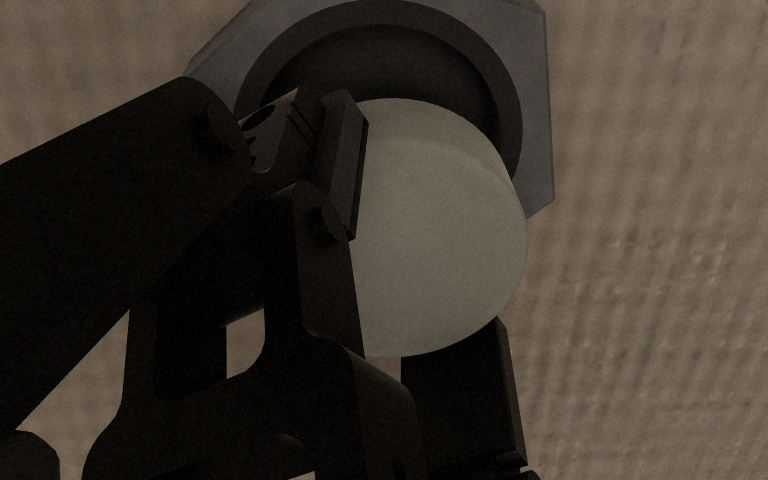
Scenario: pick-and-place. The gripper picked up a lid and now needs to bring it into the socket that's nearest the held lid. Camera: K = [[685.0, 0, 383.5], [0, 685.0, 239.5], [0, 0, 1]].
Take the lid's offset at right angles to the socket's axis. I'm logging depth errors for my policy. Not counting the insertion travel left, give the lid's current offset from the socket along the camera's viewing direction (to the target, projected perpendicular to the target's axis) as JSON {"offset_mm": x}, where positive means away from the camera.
{"offset_mm": 8}
